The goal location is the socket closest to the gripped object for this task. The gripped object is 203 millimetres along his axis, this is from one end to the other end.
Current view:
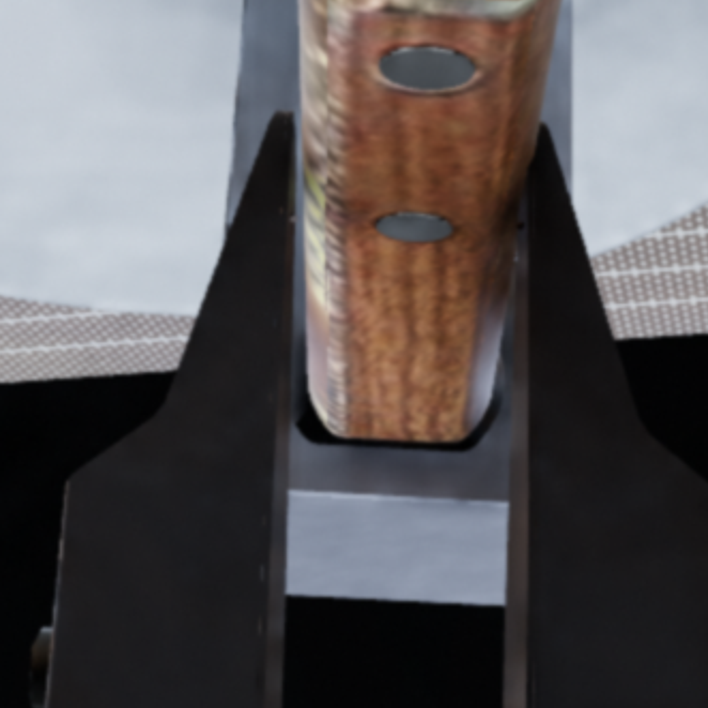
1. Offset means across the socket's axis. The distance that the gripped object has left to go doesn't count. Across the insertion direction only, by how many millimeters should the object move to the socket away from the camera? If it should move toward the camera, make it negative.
+3 mm
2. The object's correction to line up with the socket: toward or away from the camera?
Away
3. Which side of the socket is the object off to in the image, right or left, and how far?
Right, 1 mm
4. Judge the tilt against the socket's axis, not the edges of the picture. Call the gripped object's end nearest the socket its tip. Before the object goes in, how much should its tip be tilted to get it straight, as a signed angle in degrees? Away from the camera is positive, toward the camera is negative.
-9°
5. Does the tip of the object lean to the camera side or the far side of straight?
It leans to the far side, by 9°.
